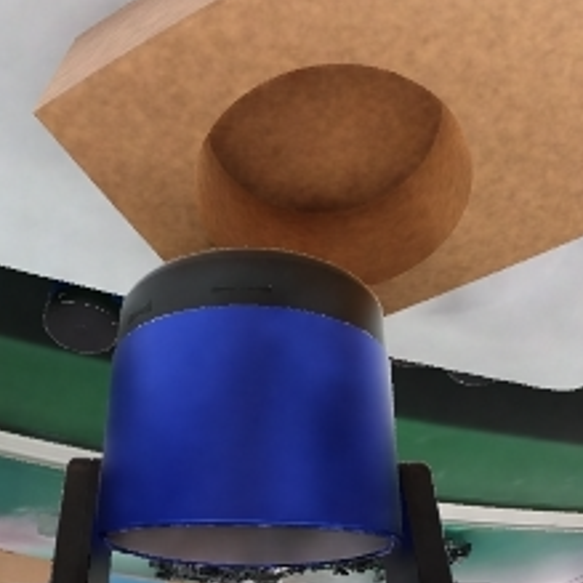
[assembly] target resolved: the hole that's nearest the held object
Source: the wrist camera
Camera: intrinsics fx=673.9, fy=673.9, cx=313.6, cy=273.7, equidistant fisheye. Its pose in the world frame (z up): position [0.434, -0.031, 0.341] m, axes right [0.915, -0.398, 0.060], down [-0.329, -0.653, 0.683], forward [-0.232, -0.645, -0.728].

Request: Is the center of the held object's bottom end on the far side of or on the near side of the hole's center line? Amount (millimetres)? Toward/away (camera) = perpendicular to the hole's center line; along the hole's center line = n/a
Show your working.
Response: Leading end at [252, 308], hole at [334, 192]
Gap along the axis ≈ 13.6 mm
Pushed straight in, it lands at [252, 267]
Its miss has a component of 70.7 px to the far side
Scale that way ≈ 3.37 px/mm
Offset = 70.7 / 3.37 = 21.0 mm
Answer: 21.0 mm to the far side
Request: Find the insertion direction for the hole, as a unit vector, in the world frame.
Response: [0.00, 0.00, -1.00]
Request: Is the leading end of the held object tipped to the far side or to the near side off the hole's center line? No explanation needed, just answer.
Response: Near side
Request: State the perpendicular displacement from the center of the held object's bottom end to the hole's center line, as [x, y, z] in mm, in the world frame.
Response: [26.3, 11.9, 0.0]
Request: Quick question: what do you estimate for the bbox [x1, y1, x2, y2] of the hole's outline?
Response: [193, 64, 472, 292]
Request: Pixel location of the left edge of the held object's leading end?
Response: [136, 310]
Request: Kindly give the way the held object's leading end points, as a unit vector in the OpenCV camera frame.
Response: [-0.03, -0.85, 0.53]
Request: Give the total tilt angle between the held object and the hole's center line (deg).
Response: 15
